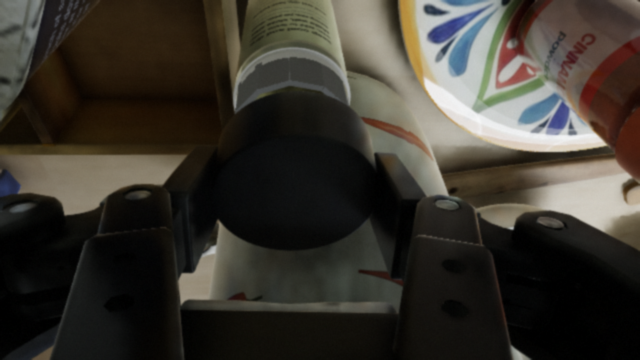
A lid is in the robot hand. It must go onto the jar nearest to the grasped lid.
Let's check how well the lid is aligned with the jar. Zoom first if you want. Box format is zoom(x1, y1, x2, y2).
zoom(200, 0, 480, 280)
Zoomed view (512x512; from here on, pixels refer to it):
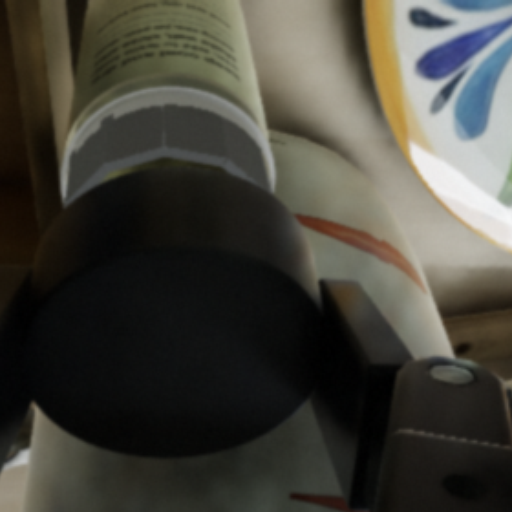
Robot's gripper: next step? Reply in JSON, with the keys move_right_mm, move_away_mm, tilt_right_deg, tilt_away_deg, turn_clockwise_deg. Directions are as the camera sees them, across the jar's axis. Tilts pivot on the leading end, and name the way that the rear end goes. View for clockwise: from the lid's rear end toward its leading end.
{"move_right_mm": -0.2, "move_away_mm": 4.3, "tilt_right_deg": 0, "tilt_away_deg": 0, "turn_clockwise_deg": 0}
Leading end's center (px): (174,286)
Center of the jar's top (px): (172,246)
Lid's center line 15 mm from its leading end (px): (175,347)
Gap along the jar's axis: 16.9 mm
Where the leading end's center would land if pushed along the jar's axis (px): (172,228)
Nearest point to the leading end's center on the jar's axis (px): (173,304)
